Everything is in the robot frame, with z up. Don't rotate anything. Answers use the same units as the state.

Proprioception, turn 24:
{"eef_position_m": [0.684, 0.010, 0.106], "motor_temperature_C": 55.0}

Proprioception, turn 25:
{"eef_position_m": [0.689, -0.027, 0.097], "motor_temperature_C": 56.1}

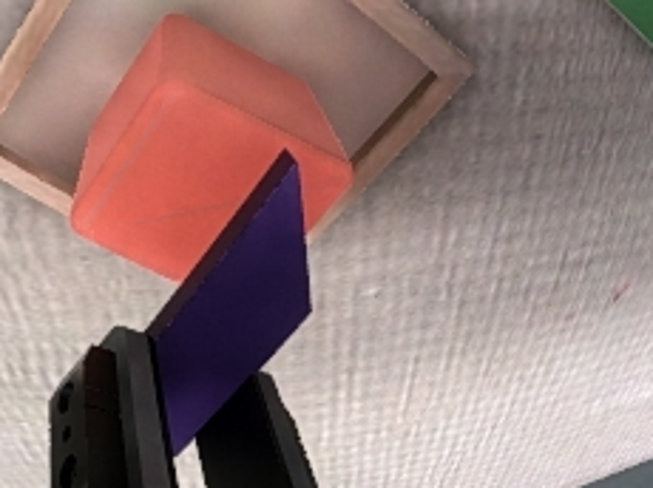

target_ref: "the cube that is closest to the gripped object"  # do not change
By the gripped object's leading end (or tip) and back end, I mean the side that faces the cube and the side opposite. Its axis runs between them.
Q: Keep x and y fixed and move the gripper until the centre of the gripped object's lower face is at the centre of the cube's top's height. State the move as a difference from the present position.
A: [0.000, 0.000, -0.032]

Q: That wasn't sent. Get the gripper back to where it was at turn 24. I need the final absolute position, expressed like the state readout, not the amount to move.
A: [0.684, 0.010, 0.106]

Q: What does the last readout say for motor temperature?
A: 56.1 C

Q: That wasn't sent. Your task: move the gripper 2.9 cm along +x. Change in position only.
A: [0.029, 0.000, 0.000]
